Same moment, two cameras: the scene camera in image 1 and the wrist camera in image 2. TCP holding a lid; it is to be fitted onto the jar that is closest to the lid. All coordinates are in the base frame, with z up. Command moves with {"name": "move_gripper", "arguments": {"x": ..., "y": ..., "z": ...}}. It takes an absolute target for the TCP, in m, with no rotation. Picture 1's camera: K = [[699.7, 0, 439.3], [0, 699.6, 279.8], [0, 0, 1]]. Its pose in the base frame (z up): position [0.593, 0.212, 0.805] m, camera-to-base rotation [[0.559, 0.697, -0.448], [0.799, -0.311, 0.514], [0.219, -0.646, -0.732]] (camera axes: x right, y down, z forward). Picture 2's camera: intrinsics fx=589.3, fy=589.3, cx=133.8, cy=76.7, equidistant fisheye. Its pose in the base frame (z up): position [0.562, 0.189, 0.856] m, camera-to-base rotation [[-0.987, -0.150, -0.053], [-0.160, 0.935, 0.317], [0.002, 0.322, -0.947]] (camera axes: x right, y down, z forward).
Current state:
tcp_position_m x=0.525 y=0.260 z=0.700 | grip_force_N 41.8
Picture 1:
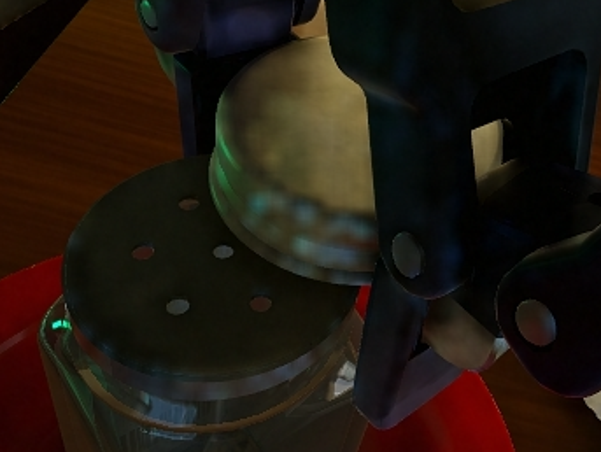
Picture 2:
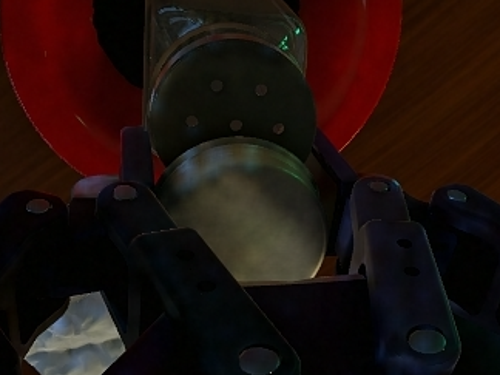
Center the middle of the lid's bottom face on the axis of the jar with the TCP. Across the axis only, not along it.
{"name": "move_gripper", "arguments": {"x": 0.531, "y": 0.235, "z": 0.700}}
